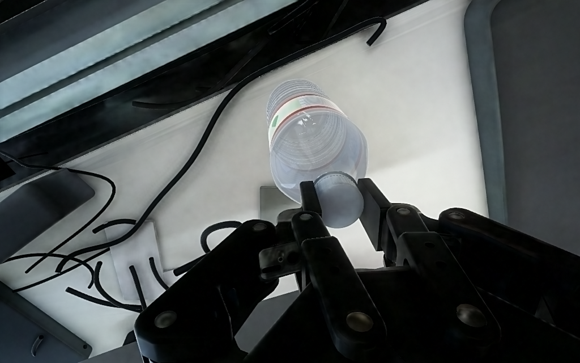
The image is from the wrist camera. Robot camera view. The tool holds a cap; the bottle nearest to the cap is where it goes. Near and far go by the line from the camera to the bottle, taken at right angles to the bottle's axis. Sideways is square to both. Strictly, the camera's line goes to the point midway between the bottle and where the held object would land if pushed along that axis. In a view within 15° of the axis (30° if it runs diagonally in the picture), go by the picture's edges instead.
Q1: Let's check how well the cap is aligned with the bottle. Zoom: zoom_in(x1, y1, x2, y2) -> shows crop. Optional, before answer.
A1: zoom_in(270, 150, 370, 250)
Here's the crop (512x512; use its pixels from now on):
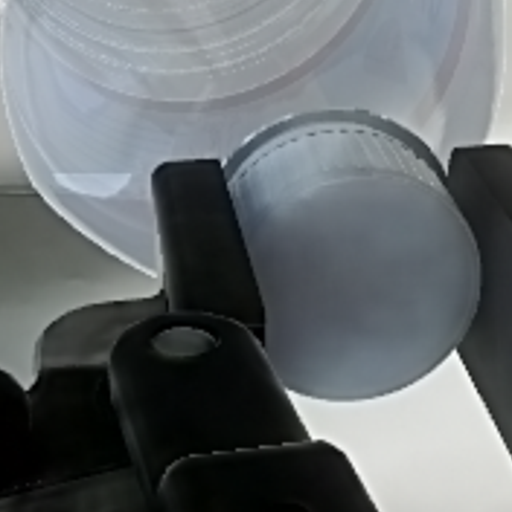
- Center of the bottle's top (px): [306, 177]
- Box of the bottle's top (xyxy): [202, 80, 410, 268]
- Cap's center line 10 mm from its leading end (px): [343, 265]
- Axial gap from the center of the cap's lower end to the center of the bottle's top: 8.5 mm
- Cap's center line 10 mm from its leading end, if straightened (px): [346, 273]
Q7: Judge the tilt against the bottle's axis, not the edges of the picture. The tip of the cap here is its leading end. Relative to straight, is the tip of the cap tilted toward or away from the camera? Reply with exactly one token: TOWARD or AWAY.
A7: AWAY
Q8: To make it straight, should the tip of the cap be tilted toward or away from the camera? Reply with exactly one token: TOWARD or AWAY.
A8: TOWARD
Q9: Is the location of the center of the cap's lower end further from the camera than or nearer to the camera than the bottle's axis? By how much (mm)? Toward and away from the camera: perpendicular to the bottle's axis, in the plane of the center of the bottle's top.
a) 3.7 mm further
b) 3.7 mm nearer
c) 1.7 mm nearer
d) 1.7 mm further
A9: d
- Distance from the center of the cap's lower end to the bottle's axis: 1.7 mm
